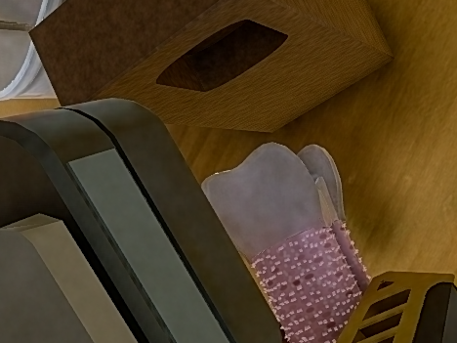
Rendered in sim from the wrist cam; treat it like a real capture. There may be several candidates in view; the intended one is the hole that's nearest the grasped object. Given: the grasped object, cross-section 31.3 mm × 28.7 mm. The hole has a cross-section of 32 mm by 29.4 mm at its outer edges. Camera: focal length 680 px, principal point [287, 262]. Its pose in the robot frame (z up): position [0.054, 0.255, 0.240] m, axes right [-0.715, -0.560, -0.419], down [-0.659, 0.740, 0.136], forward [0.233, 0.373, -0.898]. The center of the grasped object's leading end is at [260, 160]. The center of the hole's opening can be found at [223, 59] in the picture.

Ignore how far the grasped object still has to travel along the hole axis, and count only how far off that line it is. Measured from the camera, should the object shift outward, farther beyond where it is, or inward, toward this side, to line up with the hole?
Inward
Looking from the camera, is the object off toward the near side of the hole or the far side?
Far side
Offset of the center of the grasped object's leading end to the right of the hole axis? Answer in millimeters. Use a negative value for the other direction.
-2
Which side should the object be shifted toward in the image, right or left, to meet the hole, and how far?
Right, 2 mm
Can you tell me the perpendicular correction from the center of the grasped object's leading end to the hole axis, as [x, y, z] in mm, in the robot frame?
[-1.3, -2.7, 0.8]
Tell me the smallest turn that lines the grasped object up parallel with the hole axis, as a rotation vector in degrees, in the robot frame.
[0, 1, 0]
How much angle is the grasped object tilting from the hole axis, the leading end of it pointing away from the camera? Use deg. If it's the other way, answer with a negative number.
-0.5
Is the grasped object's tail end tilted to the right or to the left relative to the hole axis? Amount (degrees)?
right, 0.3°
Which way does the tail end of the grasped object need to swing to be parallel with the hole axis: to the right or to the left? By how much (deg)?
left, 0.3°
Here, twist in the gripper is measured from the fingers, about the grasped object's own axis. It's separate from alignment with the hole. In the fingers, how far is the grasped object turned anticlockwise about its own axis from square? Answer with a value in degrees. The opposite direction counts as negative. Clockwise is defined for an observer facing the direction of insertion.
-1.3
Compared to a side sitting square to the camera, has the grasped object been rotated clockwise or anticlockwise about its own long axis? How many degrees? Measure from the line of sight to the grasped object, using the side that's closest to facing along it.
anticlockwise, 23.1°
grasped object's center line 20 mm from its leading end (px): [292, 230]
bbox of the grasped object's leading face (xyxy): [195, 137, 318, 182]
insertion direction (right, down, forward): [-0.42, -0.91, 0.06]
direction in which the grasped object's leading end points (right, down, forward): [-0.42, -0.91, 0.05]
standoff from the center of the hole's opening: 27 mm
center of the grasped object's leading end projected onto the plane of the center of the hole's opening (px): [216, 65]
